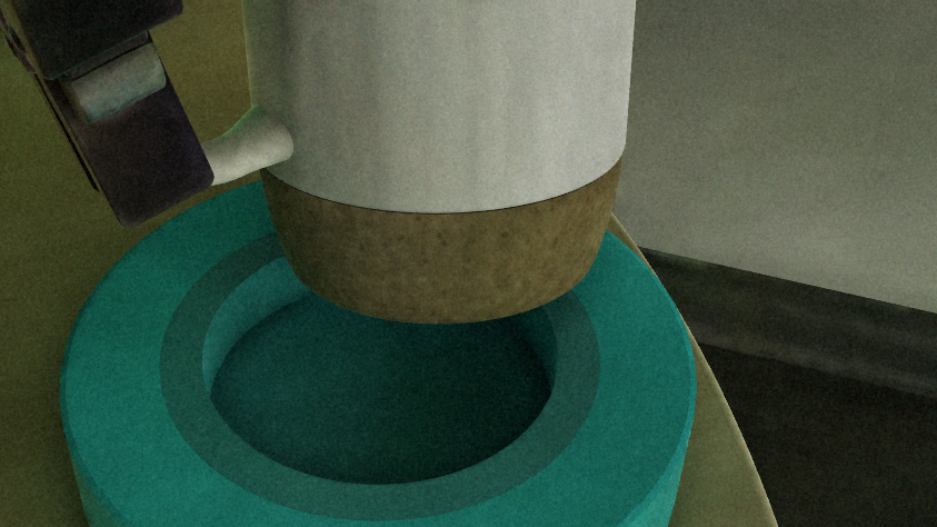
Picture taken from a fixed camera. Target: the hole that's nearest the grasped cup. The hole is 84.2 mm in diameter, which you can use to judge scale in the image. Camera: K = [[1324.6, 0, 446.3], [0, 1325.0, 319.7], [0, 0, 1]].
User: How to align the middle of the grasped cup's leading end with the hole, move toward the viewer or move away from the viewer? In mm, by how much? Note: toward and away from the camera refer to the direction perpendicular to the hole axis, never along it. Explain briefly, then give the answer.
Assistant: Lower end at [441, 252], hole at [381, 347]
Gap along the axis ≈ 9.8 mm
Pushed straight in, it lands at [440, 282]
Its miss has a component of 65.8 px away from the viewer
Scale that way ≈ 2.77 px/mm
Offset = 65.8 / 2.77 = 23.8 mm
Answer: 23.8 mm toward
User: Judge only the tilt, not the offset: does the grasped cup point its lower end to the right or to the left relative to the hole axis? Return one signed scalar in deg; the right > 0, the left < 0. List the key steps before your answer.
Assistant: Lower end at [441, 252]
50 mm back along its center line: [439, 56]
If it were straight, that would be at [446, 79]
The difference has a component of 6.7 px to the left
At about 4.46 px/mm, that's 6.7 / 4.46 = 1.5 mm
Its top leans asin(1.5 / 50) = 2° that way, so its lower end points to the right
Answer: +2
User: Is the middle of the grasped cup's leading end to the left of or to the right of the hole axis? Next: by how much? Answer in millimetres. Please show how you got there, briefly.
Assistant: Lower end at [441, 252], hole at [381, 347]
Gap along the axis ≈ 9.8 mm
Pushed straight in, it lands at [440, 282]
Its miss has a component of 58.7 px to the right
Scale that way ≈ 4.09 px/mm
Offset = 58.7 / 4.09 = 14.4 mm
Answer: 14.4 mm right
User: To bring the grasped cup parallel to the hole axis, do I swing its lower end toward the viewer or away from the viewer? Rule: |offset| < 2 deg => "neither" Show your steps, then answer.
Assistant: Lower end at [441, 252]
50 mm back along its center line: [439, 56]
If it were straight, that would be at [446, 79]
The difference has a component of 28.1 px away from the viewer
At about 2.42 px/mm, that's 28.1 / 2.42 = 11.6 mm
Its top leans asin(11.6 / 50) = 13° that way, so its lower end points toward the viewer
Answer: away
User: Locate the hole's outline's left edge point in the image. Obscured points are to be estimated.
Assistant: [203, 346]
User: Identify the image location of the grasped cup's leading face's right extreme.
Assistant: [592, 250]
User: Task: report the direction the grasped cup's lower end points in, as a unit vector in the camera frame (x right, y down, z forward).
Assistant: [0.01, 0.87, 0.49]
